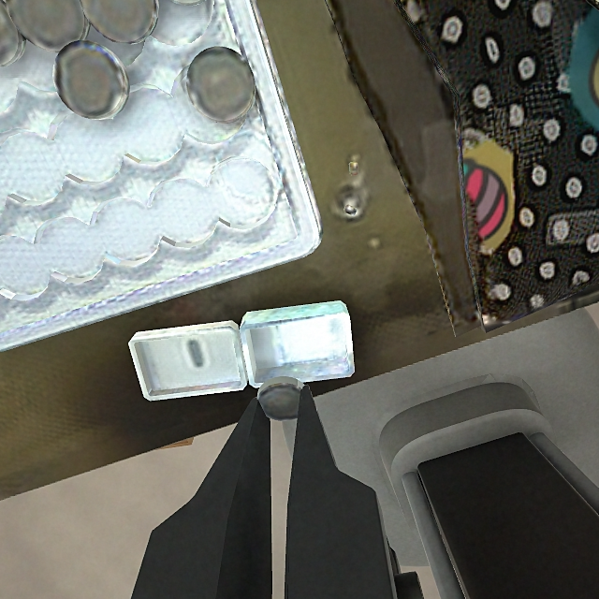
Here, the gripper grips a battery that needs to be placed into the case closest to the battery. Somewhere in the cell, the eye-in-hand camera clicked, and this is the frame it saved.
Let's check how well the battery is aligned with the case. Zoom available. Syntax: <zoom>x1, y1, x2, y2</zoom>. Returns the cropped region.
<zoom>180, 260, 410, 490</zoom>
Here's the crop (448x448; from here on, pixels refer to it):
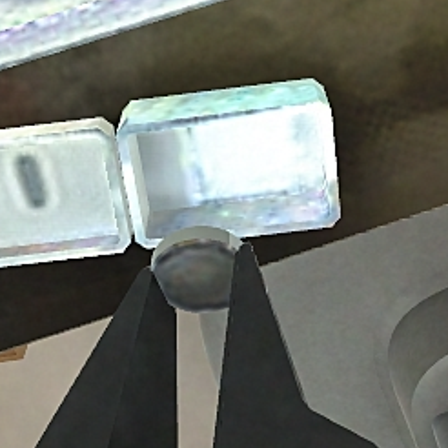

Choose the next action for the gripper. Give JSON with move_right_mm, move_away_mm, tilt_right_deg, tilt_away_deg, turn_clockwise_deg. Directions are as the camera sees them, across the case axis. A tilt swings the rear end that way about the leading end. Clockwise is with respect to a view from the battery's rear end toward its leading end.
{"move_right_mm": 3.5, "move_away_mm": -3.8, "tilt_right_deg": 0, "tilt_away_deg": -12, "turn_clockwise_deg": 0}

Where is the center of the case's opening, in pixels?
[230, 177]

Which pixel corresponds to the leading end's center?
[202, 259]

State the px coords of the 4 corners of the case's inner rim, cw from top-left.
[125, 134], [321, 110], [331, 218], [145, 240]

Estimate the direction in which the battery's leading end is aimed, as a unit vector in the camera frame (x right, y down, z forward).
[-0.01, -0.52, 0.85]

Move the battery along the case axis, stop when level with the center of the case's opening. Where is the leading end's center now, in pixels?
[203, 203]
